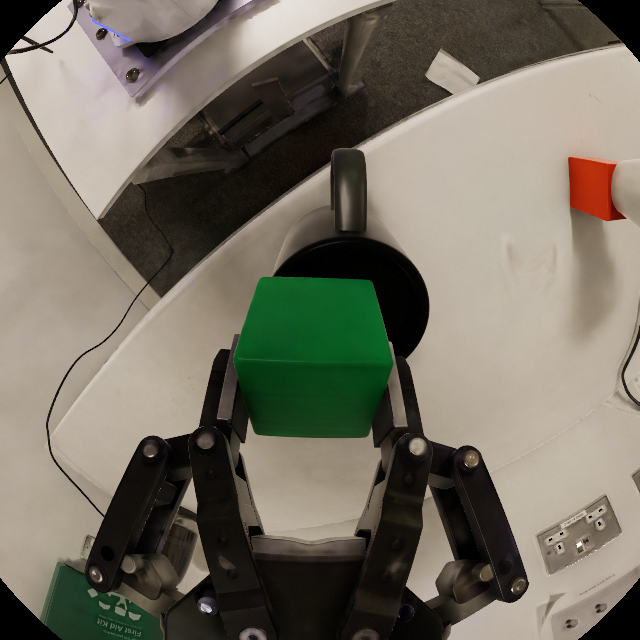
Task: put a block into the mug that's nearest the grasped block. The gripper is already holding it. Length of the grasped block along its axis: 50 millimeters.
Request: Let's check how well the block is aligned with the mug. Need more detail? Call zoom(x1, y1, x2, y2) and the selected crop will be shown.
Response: zoom(160, 120, 520, 480)
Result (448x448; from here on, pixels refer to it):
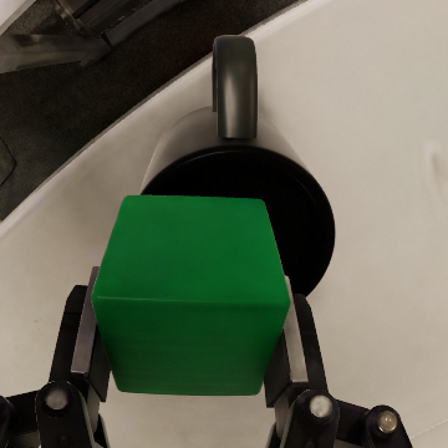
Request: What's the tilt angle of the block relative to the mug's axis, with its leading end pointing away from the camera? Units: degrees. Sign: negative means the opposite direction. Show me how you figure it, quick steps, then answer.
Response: Leading end at [192, 249]
50 mm back along its center line: [189, 359]
If it were straight, that would be at [187, 346]
The difference has a component of 14.1 px away from the camera
At about 2.32 px/mm, that's 14.1 / 2.32 = 6.1 mm
Its tail end leans asin(6.1 / 50) = 7° that way, so its leading end points towards the camera
Final answer: -7
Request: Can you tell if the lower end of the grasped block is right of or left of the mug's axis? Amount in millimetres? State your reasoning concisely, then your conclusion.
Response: Leading end at [192, 249], mug at [233, 253]
Gap along the axis ≈ 3.6 mm
Pushed straight in, it lands at [192, 244]
Its miss has a component of 40.5 px left
Scale that way ≈ 2.51 px/mm
Offset = 40.5 / 2.51 = 16.1 mm
Final answer: left, 16.1 mm
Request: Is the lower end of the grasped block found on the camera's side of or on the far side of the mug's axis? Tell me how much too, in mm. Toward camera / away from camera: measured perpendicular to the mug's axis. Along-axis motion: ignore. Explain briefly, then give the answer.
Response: Leading end at [192, 249], mug at [233, 253]
Gap along the axis ≈ 3.6 mm
Pushed straight in, it lands at [192, 244]
Its miss has a component of 9.9 px towards the camera
Scale that way ≈ 2.12 px/mm
Offset = 9.9 / 2.12 = 4.7 mm
Final answer: camera's side, 4.7 mm
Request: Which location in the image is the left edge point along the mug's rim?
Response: [137, 257]
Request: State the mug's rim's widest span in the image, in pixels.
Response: 190 px
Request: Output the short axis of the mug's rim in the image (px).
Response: 162 px
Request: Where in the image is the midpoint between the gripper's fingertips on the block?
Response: [191, 280]
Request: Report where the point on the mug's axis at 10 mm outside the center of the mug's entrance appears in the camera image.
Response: [235, 267]
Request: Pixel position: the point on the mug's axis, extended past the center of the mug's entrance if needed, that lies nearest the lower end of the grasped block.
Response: [234, 258]
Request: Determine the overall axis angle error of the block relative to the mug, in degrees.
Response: 7 degrees
